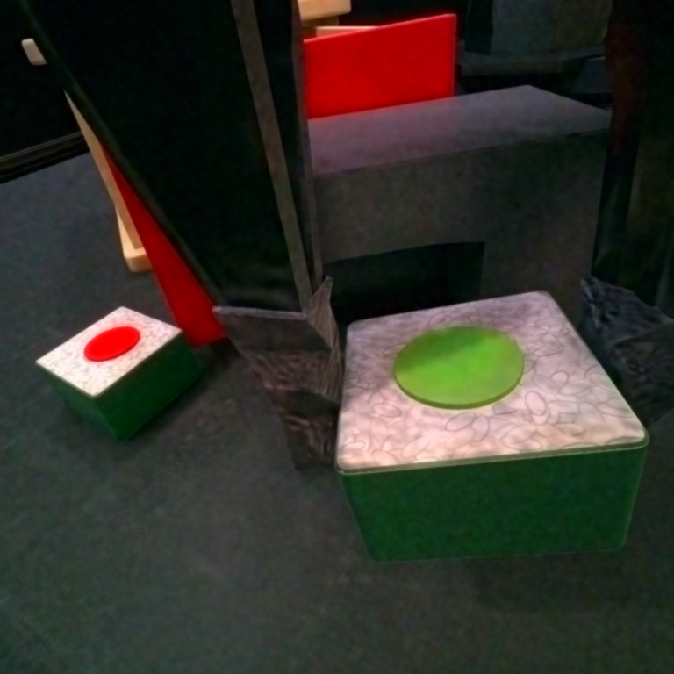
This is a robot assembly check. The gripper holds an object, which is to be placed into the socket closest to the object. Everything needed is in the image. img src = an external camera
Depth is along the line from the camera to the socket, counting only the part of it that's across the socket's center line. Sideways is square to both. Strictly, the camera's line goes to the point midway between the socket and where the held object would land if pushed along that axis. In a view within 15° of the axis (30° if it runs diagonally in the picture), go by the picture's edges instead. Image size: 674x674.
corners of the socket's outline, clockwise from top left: (291, 267), (485, 235), (475, 334), (311, 362)
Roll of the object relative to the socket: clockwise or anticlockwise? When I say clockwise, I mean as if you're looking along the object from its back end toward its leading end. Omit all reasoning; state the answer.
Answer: anticlockwise
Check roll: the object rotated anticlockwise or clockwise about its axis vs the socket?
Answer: anticlockwise
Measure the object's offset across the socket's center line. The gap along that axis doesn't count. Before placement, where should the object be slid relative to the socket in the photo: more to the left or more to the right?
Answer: It should be slid more to the left.
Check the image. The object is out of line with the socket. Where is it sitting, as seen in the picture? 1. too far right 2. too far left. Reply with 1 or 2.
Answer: 1
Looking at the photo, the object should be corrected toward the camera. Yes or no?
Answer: Yes
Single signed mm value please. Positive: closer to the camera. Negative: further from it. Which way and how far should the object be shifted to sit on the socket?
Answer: 6.1
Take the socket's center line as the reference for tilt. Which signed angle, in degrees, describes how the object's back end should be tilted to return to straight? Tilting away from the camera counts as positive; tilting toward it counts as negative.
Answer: +8°
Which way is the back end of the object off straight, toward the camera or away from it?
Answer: Toward the camera, by 8°.
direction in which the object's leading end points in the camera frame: [0.07, -0.56, 0.83]
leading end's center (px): (449, 350)
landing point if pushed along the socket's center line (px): (428, 310)
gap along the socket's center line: 14.5 mm
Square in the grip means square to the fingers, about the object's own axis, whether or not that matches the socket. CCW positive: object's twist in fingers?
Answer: +10°
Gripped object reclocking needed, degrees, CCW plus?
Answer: -10°
